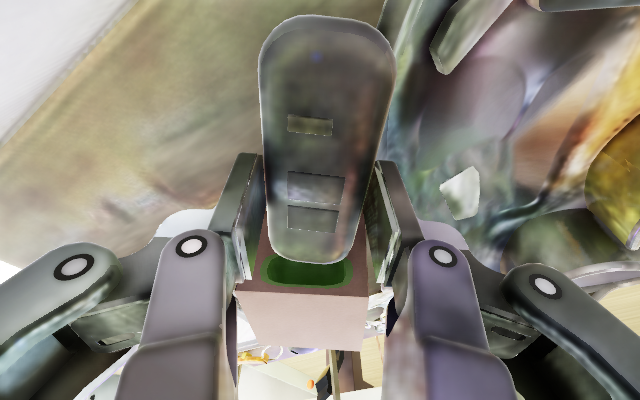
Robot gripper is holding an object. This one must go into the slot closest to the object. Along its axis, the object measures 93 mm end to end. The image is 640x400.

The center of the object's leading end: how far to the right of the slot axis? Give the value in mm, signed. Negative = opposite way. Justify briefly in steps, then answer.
Leading end at (309, 255), slot at (306, 270)
Gap along the axis ≈ 8.6 mm
Pushed straight in, it lands at (310, 266)
Its miss has a component of 4.6 px to the right
Scale that way ≈ 2.11 px/mm
Offset = 4.6 / 2.11 = 2.2 mm
Final answer: 2.2

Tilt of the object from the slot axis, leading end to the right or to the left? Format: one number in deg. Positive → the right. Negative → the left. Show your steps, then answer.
Leading end at (309, 255)
50 mm back along its center line: (317, 168)
If it were straight, that would be at (299, 165)
The difference has a component of 17.2 px to the right
At about 2.97 px/mm, that's 17.2 / 2.97 = 5.8 mm
Its rear end leans asin(5.8 / 50) = 7° that way, so its leading end points to the left
Final answer: -7

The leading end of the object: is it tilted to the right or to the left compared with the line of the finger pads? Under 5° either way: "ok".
ok

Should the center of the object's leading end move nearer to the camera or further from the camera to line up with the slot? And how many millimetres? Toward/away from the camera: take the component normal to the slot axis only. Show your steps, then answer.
Leading end at (309, 255), slot at (306, 270)
Gap along the axis ≈ 8.6 mm
Pushed straight in, it lands at (310, 266)
Its miss has a component of 3.3 px further from the camera
Scale that way ≈ 1.79 px/mm
Offset = 3.3 / 1.79 = 1.8 mm
Final answer: 1.8 mm nearer

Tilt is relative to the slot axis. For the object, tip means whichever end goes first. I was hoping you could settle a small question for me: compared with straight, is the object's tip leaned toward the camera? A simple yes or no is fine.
No

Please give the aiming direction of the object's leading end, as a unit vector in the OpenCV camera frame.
[-0.08, 0.72, 0.69]

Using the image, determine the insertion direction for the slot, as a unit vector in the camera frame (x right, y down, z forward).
[0.04, 0.74, 0.67]

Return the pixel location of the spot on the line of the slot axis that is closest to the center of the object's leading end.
(304, 259)
